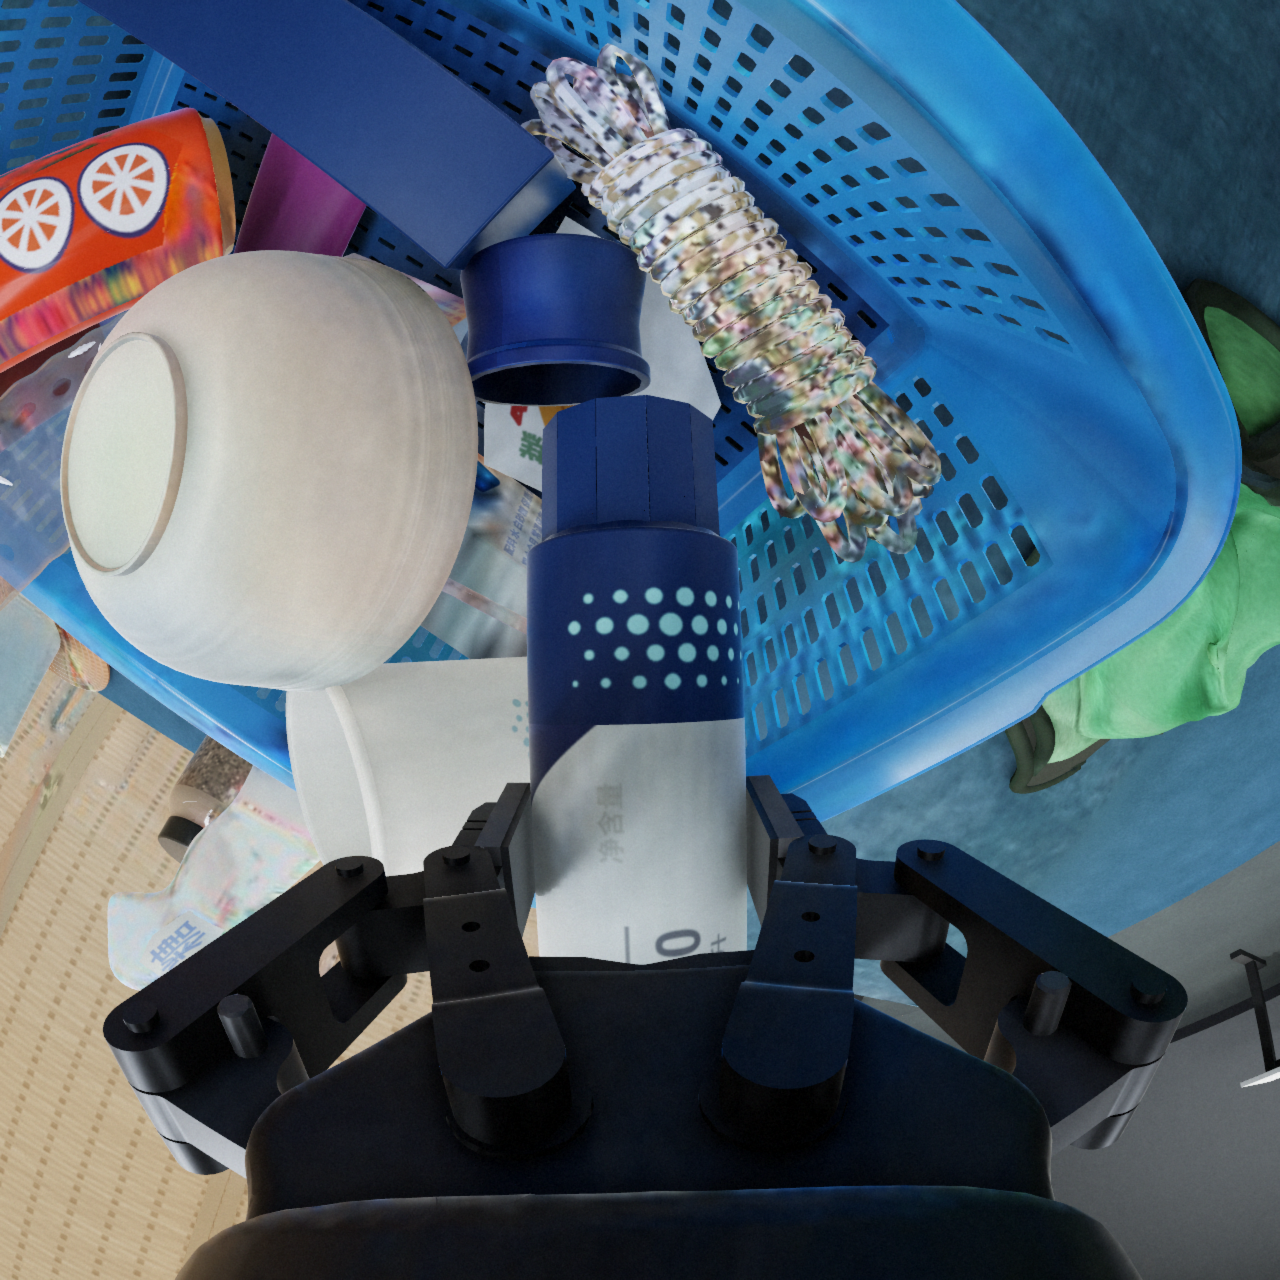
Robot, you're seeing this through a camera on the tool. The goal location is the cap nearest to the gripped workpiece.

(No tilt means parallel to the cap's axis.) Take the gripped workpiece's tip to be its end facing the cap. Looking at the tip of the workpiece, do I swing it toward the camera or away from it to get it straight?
Toward
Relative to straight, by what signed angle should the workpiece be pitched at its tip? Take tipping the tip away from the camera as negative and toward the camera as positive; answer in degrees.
+14°
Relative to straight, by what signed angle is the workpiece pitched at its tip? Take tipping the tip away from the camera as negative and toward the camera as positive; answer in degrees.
-14°
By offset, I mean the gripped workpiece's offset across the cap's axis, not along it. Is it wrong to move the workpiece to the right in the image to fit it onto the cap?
Yes
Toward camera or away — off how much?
2.4 mm toward the camera.
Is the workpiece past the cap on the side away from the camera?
No
